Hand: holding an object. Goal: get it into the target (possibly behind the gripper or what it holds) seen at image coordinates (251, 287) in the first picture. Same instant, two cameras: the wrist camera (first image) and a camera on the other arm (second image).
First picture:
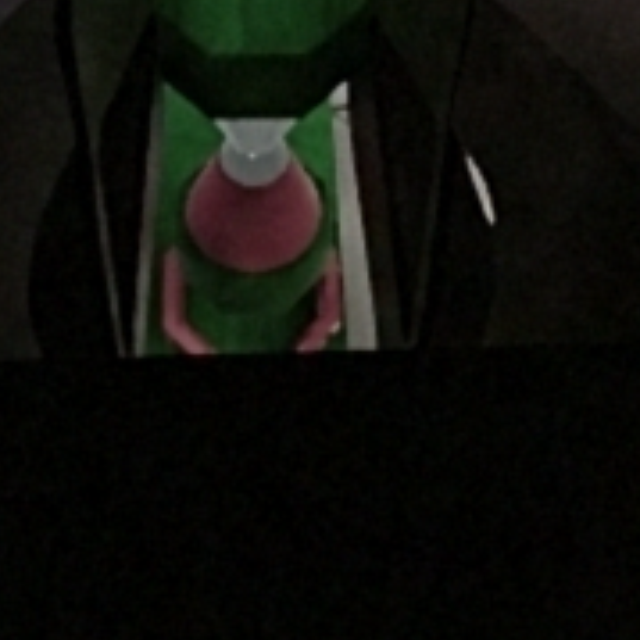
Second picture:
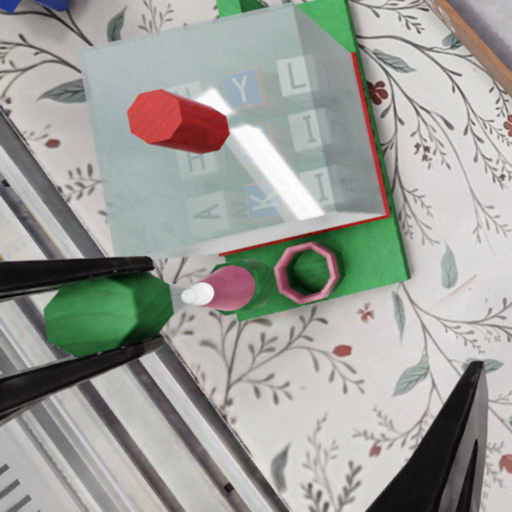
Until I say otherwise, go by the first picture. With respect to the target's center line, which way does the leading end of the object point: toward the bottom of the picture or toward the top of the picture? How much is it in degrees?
Down, 8 deg

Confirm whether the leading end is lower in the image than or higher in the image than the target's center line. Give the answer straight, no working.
Lower

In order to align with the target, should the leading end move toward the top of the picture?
Yes

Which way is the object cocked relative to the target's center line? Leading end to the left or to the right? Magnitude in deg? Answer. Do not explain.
Right, 1 deg

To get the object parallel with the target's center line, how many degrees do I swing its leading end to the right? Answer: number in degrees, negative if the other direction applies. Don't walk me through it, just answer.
-1
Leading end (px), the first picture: (253, 246)
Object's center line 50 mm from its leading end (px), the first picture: (255, 49)
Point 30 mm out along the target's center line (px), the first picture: (254, 237)
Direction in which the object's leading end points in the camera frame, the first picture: [-0.10, 0.55, 0.83]
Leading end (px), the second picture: (250, 284)
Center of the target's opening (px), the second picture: (304, 273)
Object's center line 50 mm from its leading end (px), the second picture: (140, 305)
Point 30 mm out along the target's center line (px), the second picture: (260, 282)
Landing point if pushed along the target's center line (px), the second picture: (300, 273)
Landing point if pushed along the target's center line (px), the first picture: (250, 299)

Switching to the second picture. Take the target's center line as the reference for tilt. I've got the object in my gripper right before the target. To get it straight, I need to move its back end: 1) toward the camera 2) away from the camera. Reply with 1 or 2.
2

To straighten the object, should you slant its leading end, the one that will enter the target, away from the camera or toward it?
toward
